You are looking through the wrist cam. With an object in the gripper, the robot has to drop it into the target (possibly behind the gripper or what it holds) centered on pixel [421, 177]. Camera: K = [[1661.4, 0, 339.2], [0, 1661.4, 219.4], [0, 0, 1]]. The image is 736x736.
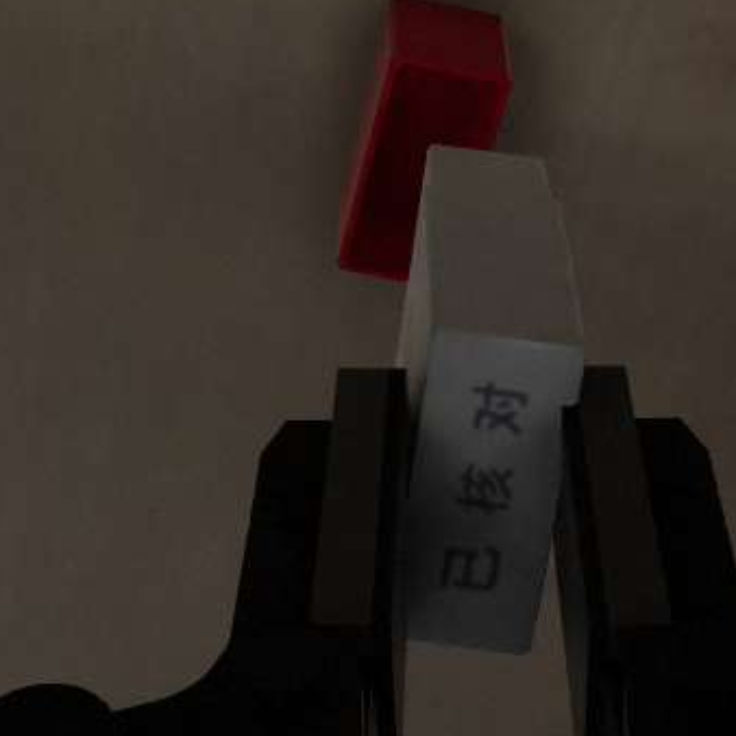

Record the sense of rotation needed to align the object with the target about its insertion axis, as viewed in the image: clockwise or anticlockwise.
clockwise

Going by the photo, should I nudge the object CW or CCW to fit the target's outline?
Nudge it 6° CW.

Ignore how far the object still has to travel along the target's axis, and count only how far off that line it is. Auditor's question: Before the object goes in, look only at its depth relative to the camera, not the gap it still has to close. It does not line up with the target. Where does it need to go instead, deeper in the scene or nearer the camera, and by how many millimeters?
Deeper in the scene, 1 mm

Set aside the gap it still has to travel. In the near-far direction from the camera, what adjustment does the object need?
Move it farther from the camera.

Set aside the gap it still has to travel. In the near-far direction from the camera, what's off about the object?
It's too near the camera.

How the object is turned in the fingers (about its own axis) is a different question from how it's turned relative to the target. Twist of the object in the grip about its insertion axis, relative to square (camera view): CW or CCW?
CW

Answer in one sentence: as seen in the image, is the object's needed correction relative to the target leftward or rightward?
Its needed correction is leftward.

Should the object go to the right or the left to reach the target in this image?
The left

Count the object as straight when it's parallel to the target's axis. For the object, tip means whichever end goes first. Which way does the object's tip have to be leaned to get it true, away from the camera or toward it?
Toward

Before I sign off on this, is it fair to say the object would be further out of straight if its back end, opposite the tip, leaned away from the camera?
No
